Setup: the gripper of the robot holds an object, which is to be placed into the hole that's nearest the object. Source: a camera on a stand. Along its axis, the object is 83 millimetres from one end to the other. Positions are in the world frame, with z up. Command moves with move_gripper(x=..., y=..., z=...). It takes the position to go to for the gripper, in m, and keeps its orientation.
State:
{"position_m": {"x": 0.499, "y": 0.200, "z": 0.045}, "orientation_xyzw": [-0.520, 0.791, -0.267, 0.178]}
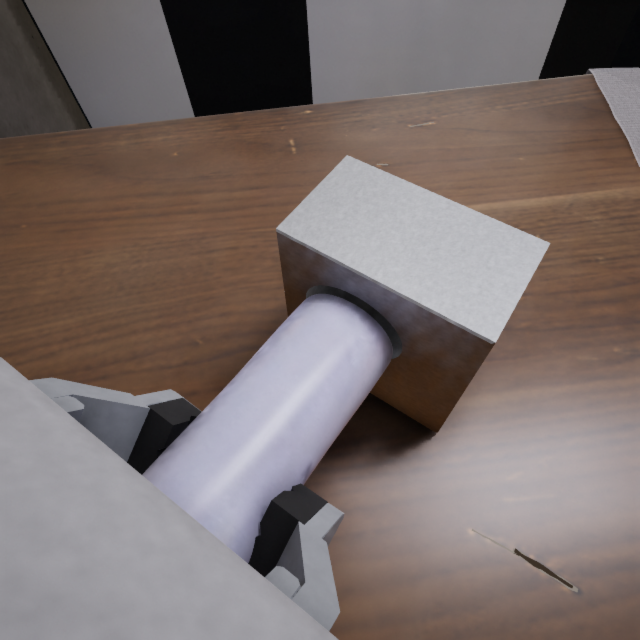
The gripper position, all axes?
{"x": 0.499, "y": 0.200, "z": 0.045}
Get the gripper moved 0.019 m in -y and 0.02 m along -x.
move_gripper(x=0.479, y=0.181, z=0.045)
